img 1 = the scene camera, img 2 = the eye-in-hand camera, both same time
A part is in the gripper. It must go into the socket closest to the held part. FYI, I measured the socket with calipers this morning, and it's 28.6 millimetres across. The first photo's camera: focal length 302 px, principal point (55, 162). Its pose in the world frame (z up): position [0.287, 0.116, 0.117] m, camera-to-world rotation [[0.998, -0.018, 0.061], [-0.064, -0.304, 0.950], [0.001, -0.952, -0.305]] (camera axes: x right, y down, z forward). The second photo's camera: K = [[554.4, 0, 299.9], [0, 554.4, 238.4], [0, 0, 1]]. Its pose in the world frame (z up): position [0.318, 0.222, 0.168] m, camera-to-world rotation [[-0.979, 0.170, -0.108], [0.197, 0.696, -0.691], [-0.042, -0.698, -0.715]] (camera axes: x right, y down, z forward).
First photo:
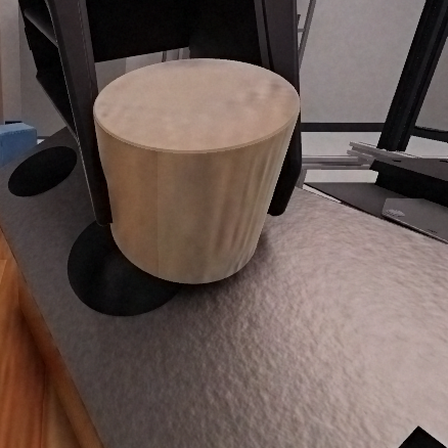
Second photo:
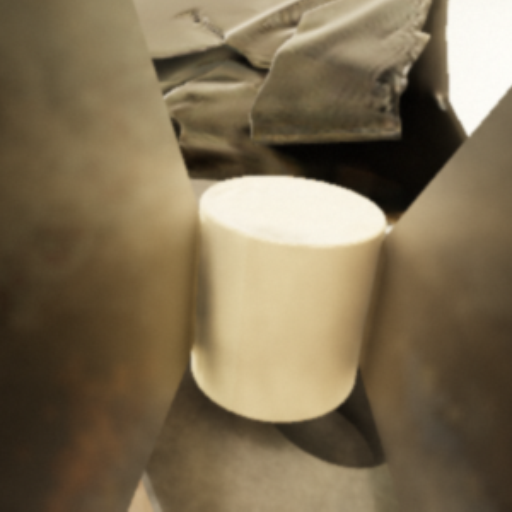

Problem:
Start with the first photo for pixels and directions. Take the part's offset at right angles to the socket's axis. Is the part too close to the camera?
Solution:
Yes.

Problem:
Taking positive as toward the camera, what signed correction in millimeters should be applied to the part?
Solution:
-0.6 mm

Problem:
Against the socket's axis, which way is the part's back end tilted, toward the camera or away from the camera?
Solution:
toward

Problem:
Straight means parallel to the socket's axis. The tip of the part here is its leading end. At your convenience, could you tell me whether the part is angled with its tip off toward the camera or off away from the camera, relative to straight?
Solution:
Away

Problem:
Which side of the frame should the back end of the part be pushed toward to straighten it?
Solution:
Left

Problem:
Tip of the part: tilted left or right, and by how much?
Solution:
Left by 12°
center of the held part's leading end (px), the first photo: (178, 222)
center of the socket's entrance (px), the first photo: (125, 253)
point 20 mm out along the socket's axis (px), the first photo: (95, 190)
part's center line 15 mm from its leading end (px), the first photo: (180, 168)
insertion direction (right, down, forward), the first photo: [0.41, 0.76, 0.50]
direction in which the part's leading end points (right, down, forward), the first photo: [0.21, 0.77, 0.60]
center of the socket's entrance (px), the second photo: (332, 400)
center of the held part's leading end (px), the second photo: (273, 365)
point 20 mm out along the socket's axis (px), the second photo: (376, 314)
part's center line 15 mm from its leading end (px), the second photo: (283, 289)
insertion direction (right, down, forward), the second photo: [-0.33, 0.84, 0.43]
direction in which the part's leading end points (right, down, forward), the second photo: [-0.12, 0.91, 0.40]
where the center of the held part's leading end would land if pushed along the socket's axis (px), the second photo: (264, 387)
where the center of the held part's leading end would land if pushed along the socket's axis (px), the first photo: (182, 238)
